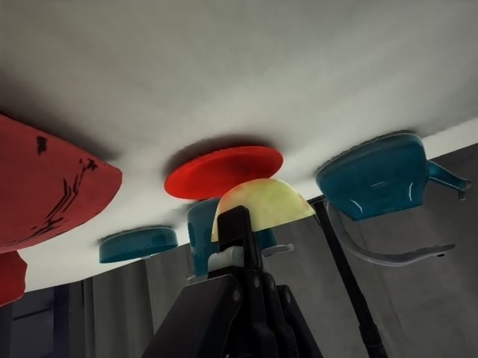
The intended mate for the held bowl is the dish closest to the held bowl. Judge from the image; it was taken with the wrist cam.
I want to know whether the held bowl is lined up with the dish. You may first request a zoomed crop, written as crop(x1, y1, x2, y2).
crop(120, 70, 400, 350)
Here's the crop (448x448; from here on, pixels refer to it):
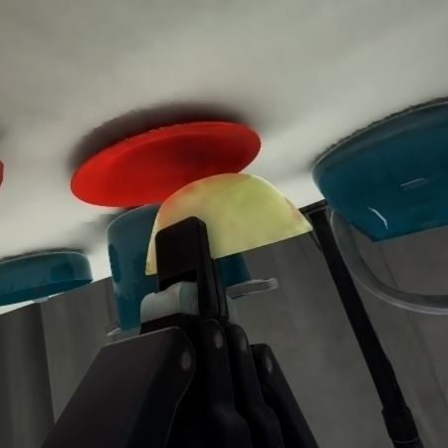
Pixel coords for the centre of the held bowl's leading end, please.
[207, 182]
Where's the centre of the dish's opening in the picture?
[167, 173]
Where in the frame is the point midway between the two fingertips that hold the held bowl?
[184, 227]
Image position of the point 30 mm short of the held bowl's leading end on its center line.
[224, 240]
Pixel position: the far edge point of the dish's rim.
[176, 194]
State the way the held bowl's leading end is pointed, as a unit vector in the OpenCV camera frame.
[-0.26, -0.94, 0.22]
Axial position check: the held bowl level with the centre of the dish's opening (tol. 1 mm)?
No
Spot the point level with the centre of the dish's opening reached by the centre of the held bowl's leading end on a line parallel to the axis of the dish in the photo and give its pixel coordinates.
[201, 162]
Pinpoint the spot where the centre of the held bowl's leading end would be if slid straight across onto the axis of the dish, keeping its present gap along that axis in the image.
[172, 193]
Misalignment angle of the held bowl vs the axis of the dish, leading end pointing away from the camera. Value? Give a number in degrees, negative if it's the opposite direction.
-6.4
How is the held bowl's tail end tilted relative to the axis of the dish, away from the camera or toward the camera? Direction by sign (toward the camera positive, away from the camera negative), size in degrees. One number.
-6.4
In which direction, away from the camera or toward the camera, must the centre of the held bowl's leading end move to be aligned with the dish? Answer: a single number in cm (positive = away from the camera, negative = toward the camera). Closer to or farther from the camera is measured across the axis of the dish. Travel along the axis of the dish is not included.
0.1
